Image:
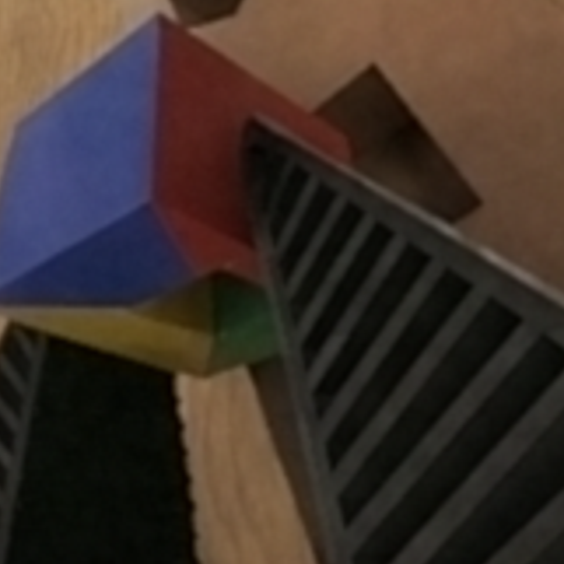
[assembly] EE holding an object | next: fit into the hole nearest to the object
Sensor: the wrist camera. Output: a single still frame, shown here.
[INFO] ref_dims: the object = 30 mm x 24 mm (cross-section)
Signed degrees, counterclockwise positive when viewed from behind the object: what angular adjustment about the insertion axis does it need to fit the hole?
+15

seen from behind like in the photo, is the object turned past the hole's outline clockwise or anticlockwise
clockwise

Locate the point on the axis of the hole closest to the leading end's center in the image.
[319, 182]

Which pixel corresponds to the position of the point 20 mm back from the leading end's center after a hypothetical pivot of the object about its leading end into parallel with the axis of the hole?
[186, 224]

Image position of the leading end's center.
[276, 255]

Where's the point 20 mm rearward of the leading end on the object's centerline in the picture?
[171, 204]

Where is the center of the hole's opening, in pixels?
[335, 191]

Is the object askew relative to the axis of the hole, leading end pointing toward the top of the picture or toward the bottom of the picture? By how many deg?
3° down

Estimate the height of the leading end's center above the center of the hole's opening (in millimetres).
4.7

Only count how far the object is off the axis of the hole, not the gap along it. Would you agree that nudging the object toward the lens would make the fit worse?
No

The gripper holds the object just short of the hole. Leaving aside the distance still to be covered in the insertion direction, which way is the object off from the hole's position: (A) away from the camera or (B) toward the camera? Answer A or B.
A

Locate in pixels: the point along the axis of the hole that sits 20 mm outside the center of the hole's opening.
[260, 150]

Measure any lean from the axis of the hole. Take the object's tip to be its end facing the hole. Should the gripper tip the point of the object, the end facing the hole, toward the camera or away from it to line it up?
Away from it

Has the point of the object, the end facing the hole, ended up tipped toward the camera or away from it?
Toward the camera

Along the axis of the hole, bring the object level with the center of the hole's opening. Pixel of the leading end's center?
[294, 261]
